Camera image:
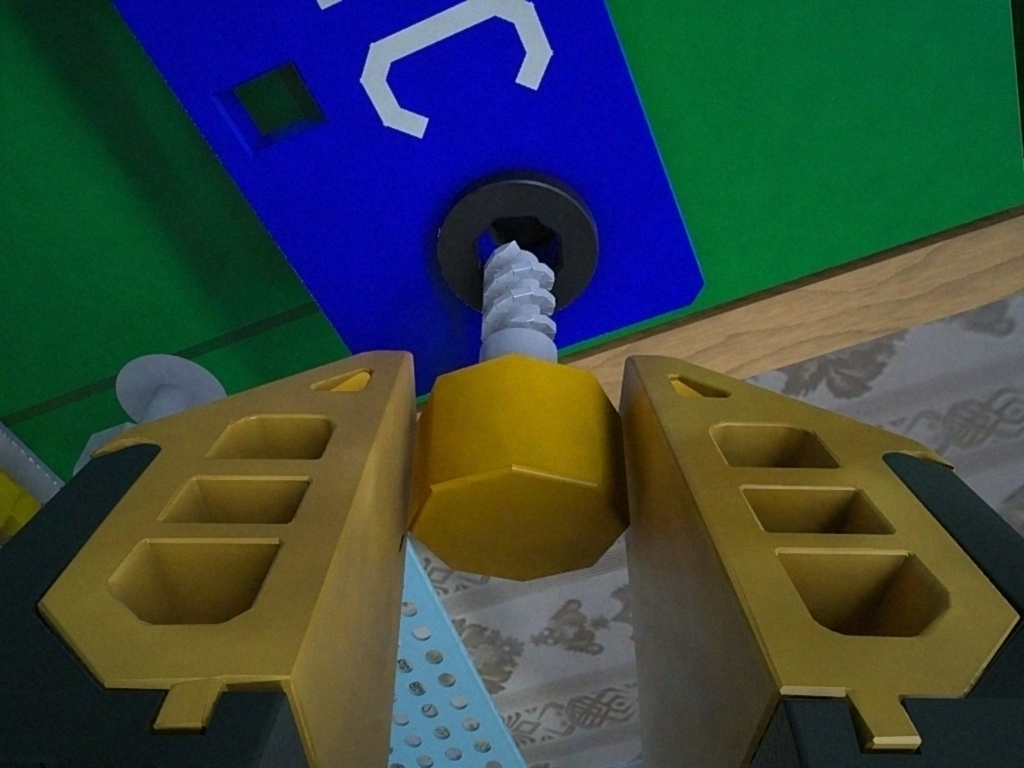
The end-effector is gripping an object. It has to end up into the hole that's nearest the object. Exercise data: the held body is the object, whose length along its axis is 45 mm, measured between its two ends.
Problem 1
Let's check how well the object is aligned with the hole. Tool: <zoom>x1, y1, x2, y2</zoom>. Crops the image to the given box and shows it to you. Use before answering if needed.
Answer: <zoom>370, 130, 740, 500</zoom>
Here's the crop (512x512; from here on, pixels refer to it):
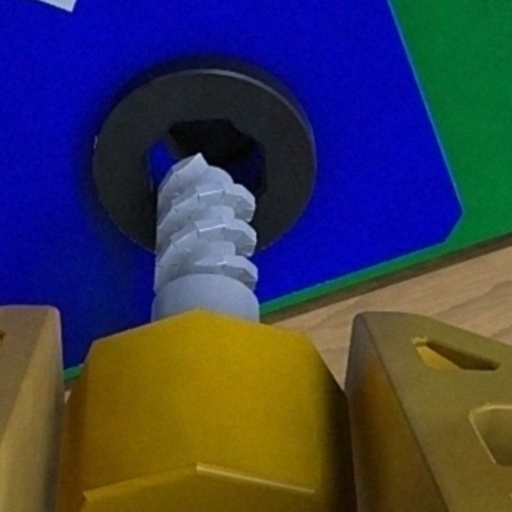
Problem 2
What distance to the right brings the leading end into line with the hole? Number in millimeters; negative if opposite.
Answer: -0.1
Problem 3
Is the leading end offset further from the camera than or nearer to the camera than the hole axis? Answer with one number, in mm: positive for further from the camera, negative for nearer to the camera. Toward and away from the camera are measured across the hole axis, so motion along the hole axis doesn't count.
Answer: 0.3
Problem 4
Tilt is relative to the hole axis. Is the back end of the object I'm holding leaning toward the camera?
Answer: No.
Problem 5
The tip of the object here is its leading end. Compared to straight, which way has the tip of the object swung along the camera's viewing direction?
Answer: Toward the camera
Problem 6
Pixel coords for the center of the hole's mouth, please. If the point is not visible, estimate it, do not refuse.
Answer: (204, 173)
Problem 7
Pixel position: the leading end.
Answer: (205, 185)
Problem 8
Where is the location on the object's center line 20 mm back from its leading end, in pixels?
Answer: (205, 329)
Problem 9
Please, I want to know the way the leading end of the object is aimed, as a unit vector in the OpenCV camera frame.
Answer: [0.01, -0.77, 0.63]
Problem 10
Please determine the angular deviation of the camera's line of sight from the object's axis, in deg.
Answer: 43
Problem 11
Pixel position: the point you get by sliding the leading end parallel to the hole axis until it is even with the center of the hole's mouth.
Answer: (205, 175)
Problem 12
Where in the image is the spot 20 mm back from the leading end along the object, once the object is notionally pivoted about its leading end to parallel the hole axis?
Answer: (204, 297)
